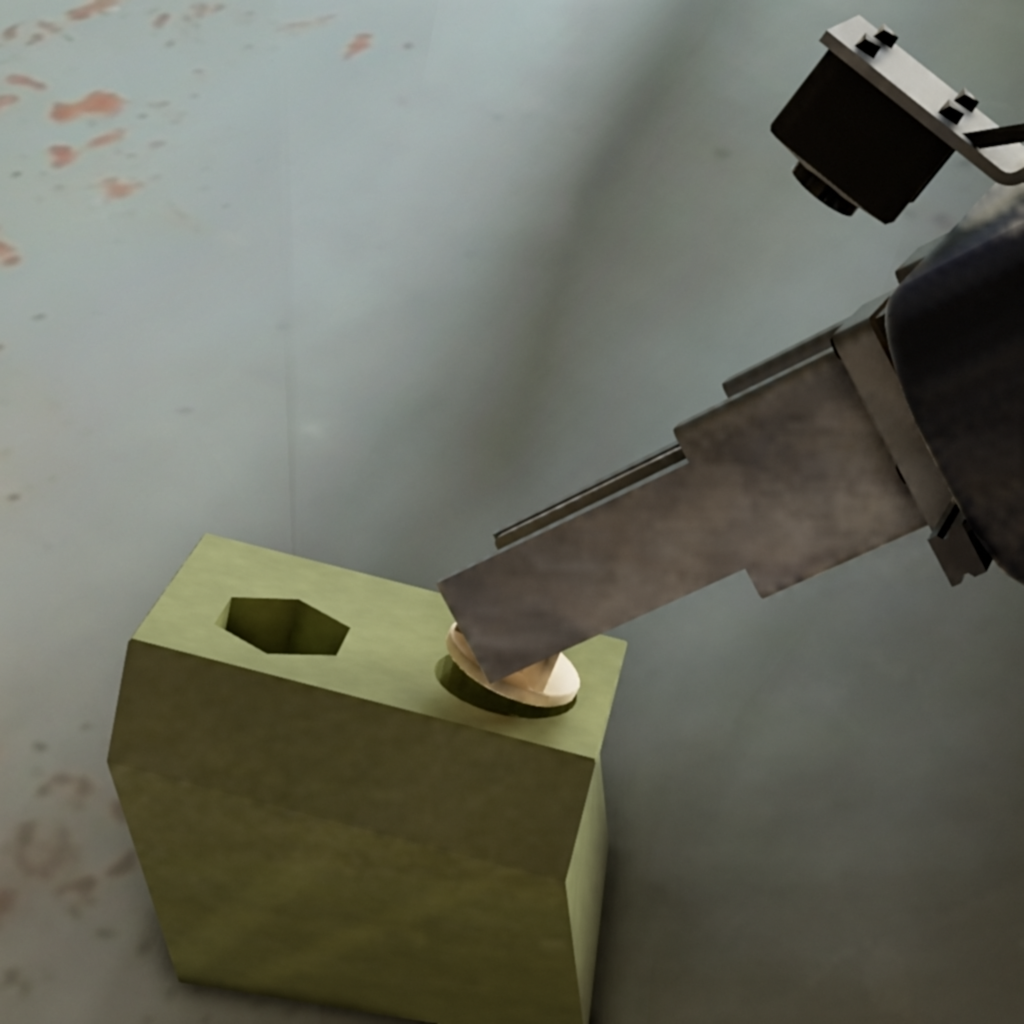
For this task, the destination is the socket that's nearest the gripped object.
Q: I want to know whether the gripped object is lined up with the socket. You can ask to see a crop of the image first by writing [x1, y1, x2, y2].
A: [370, 550, 660, 840]
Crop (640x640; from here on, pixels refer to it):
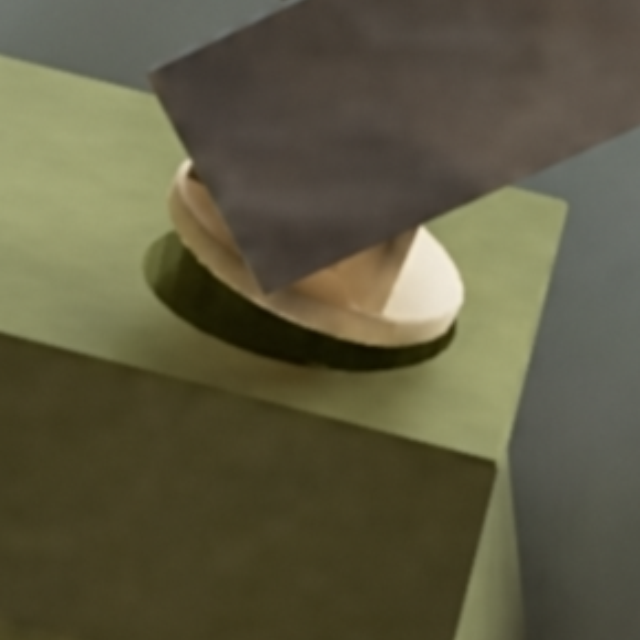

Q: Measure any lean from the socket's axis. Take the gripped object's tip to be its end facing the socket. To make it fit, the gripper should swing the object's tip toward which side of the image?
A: Right

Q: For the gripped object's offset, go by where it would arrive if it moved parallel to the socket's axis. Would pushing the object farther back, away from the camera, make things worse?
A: No

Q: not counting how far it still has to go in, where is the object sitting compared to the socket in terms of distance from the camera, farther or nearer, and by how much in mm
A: nearer, 4 mm

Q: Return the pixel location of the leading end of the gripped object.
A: [308, 259]

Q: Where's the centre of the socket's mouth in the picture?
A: [299, 294]

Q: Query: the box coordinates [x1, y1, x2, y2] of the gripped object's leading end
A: [165, 173, 450, 348]

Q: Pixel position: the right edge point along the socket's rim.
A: [456, 331]

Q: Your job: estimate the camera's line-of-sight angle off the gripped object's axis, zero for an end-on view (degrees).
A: 66.2 deg

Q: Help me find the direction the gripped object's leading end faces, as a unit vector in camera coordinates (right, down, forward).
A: [-0.39, 0.85, 0.35]

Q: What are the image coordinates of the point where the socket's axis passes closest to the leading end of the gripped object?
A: [312, 239]

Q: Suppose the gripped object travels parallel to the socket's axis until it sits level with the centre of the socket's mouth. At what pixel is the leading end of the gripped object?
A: [295, 314]
